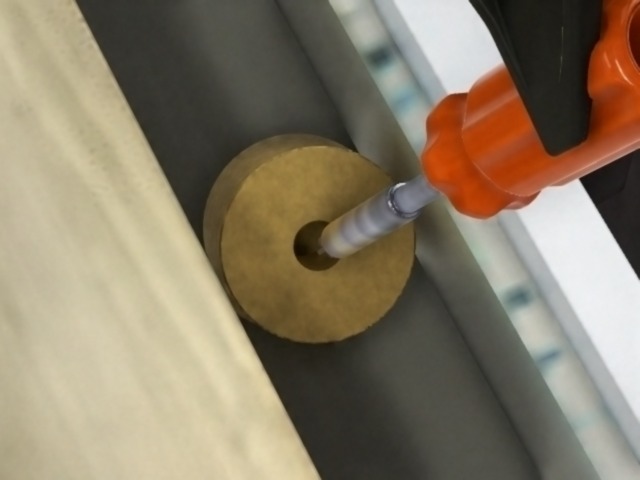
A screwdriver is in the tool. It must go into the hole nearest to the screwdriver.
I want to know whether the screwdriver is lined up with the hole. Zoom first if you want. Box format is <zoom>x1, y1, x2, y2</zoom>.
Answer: <zoom>260, 230, 370, 340</zoom>
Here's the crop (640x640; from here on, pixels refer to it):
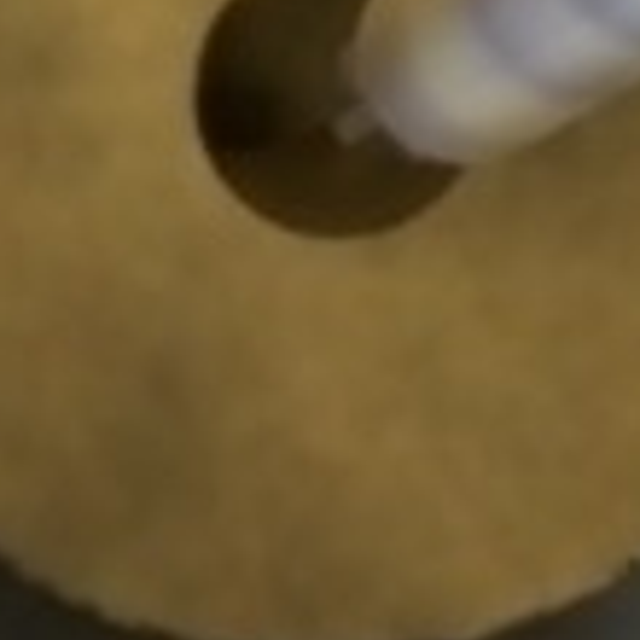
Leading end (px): [356, 118]
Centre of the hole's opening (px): [341, 92]
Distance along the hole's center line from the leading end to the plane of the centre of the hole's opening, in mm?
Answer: Can't tell exactly from nearly end-on: roughly 0 to 16 mm. A side view would help.
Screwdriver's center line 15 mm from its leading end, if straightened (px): [413, 167]
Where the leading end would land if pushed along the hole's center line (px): [333, 99]
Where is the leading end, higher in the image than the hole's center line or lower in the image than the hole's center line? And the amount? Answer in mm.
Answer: 0 mm
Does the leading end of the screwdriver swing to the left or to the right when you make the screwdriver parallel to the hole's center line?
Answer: Right
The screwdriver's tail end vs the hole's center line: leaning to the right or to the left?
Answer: Right
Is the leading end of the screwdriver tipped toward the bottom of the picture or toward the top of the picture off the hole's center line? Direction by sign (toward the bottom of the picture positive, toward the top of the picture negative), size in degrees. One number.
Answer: 20
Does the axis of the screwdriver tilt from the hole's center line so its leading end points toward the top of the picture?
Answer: No
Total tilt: 23°
